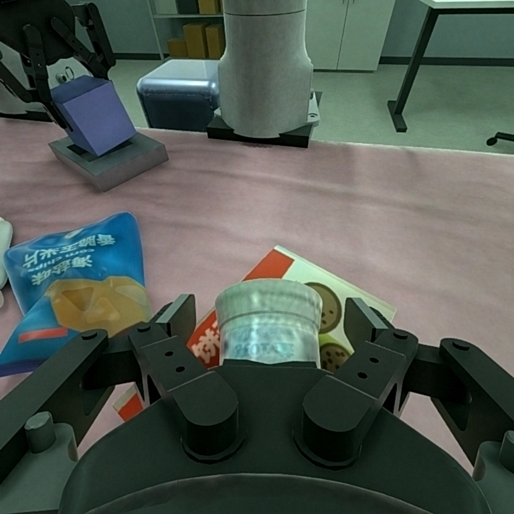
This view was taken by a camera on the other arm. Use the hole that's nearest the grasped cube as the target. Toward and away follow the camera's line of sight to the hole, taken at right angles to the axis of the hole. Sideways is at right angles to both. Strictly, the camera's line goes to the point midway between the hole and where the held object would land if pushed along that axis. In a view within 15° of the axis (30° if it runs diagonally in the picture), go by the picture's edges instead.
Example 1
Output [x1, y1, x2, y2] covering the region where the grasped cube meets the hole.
[10, 20, 180, 190]
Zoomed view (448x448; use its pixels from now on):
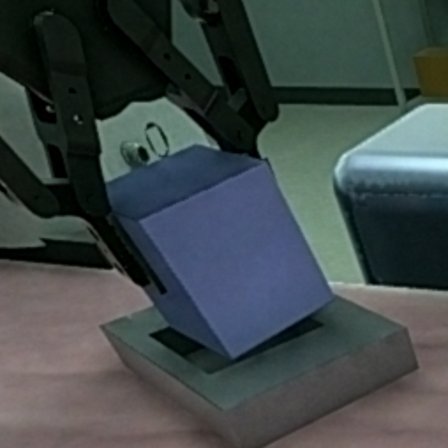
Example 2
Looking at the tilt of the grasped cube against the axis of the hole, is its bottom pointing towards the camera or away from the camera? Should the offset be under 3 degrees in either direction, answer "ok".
ok
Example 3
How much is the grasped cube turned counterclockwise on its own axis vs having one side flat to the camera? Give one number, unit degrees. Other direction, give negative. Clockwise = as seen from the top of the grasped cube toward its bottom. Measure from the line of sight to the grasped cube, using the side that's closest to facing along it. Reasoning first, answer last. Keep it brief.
Across its bottom, its midline runs from (199, 343) to (302, 285)
Square to the camera, that would run from (193, 337) to (309, 290)
So it's rolled about 17° counterclockwise
Answer: +17
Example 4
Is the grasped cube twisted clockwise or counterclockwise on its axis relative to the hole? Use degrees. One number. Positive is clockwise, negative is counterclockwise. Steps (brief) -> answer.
Across its bottom, its midline runs from (199, 343) to (302, 285)
Matched to the hole, that would run from (199, 343) to (303, 285)
So it's rolled about 1° counterclockwise
Answer: -1
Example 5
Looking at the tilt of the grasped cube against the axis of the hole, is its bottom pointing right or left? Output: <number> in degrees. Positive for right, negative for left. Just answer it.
+7
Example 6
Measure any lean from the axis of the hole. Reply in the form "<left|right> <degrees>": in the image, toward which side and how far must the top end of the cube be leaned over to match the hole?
right 7
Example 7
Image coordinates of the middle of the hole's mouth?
(236, 329)
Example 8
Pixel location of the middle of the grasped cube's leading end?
(253, 313)
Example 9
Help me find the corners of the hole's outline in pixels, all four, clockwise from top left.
(147, 334), (259, 291), (325, 325), (209, 375)
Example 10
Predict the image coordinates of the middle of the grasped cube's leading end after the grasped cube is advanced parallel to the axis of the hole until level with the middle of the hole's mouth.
(258, 324)
